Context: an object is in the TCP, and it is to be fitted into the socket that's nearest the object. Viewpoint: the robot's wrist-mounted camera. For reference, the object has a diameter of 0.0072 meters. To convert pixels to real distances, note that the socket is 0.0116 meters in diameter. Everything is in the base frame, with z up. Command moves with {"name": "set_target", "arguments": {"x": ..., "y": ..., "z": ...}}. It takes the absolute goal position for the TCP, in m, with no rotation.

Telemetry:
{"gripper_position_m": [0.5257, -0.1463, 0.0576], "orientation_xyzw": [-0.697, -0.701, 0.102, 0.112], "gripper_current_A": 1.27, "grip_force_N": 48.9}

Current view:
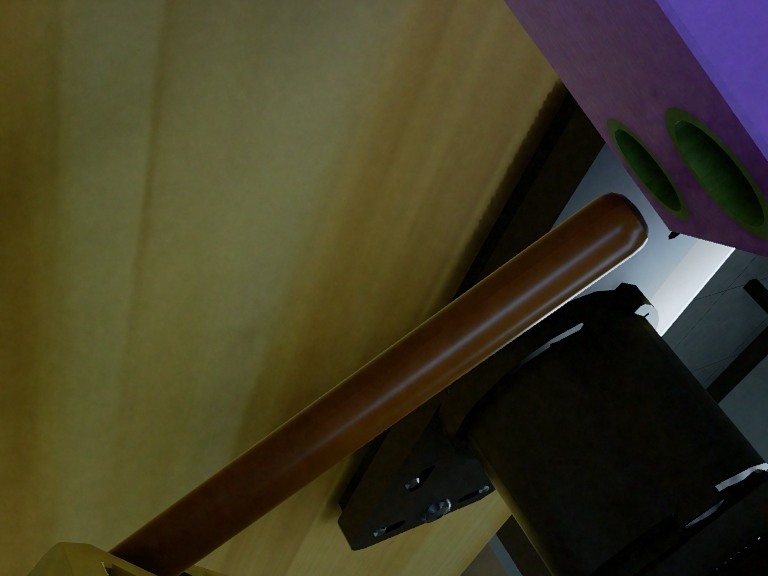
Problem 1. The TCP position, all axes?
[0.5257, -0.1463, 0.0576]
